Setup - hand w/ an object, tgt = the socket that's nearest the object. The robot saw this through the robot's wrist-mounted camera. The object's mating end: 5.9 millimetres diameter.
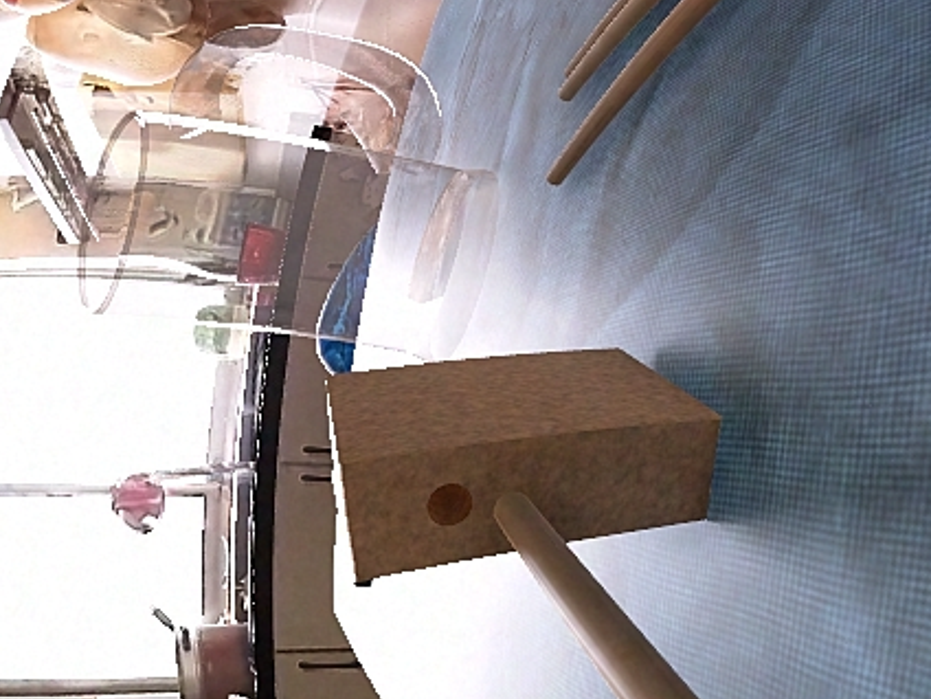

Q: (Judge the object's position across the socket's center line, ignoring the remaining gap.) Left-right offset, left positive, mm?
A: -7.1 mm
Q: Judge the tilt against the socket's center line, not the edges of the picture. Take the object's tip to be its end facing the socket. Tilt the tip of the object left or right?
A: Right
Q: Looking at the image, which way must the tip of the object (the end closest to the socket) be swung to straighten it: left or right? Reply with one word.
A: right
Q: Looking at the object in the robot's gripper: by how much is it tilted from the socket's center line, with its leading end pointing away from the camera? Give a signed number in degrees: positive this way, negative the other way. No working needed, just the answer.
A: -2
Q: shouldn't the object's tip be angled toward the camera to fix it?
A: no
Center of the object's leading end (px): (510, 507)
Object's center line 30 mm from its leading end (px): (608, 636)
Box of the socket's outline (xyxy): [427, 483, 472, 526]
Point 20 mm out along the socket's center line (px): (485, 579)
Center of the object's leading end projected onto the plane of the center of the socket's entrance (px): (497, 486)
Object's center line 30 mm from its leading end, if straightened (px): (594, 636)
